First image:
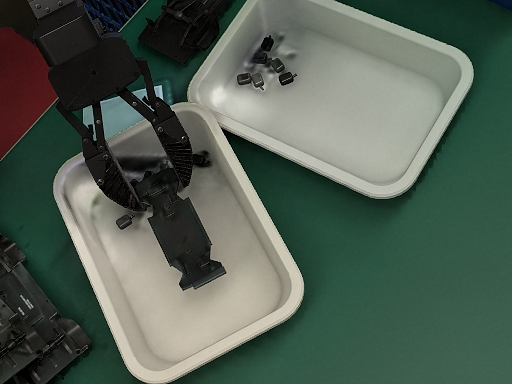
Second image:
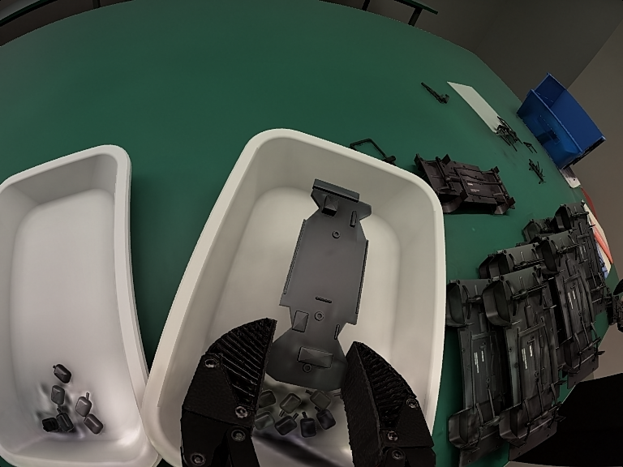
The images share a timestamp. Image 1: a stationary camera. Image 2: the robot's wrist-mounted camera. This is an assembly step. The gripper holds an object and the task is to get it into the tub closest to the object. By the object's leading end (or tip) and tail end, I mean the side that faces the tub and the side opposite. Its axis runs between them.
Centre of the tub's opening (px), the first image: (171,232)
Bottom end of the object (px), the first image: (178,229)
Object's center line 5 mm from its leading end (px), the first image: (177,226)
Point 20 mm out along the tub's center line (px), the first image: (165,224)
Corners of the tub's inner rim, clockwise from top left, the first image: (54,174), (194,101), (302,297), (144,381)
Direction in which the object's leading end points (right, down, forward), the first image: [0.19, 0.43, 0.88]
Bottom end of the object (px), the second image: (326,276)
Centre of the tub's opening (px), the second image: (333,292)
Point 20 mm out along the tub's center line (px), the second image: (343,283)
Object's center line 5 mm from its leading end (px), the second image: (328,274)
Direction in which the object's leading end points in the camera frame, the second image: [-0.23, 0.44, 0.87]
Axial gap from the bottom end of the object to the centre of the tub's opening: 8.9 mm
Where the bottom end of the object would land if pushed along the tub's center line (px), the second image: (322,281)
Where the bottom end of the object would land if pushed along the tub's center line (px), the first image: (180,232)
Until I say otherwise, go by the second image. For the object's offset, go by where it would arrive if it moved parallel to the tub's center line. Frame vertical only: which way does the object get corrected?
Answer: Toward the bottom
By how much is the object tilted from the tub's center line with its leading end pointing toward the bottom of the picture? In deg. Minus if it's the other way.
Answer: -0.4
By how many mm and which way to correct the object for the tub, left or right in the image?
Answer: 7.1 mm right
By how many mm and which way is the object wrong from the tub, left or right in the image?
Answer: 7.1 mm left
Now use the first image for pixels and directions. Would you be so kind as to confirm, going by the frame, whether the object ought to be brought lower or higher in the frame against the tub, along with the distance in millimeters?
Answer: Higher, 1.2 mm
